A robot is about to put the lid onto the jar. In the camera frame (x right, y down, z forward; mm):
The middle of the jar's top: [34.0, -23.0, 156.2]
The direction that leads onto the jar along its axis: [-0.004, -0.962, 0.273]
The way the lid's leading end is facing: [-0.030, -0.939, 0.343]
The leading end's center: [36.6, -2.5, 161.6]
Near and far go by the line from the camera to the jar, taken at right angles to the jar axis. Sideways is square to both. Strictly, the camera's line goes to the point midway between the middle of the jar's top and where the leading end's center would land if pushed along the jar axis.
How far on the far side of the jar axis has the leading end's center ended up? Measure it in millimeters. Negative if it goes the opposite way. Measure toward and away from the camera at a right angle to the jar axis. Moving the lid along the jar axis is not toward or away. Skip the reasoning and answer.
11.1

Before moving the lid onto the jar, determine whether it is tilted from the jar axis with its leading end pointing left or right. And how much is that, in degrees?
2° left

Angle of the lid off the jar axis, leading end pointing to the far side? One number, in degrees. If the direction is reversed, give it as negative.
4
